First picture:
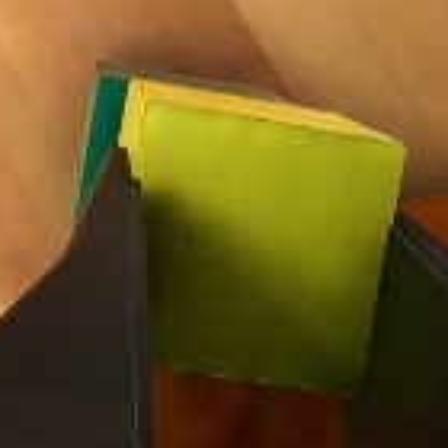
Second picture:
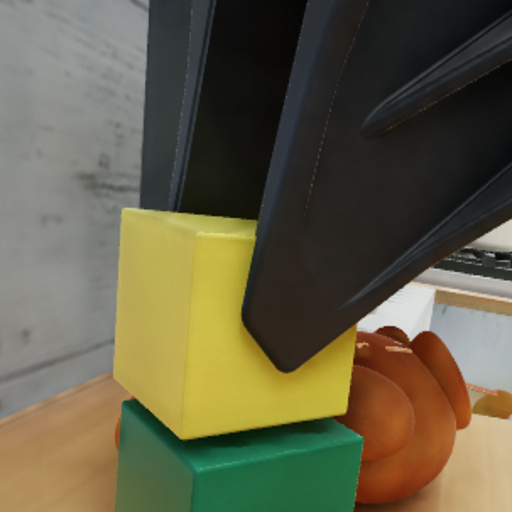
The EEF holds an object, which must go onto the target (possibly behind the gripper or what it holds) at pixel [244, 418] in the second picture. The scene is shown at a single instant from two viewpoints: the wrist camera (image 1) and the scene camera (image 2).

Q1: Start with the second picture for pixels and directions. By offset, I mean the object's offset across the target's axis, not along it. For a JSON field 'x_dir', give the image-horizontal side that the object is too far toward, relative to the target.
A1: left
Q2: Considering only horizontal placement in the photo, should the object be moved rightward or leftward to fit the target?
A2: It should be moved rightward.
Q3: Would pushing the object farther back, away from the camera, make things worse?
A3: Yes
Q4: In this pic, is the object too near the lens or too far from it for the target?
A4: Too far
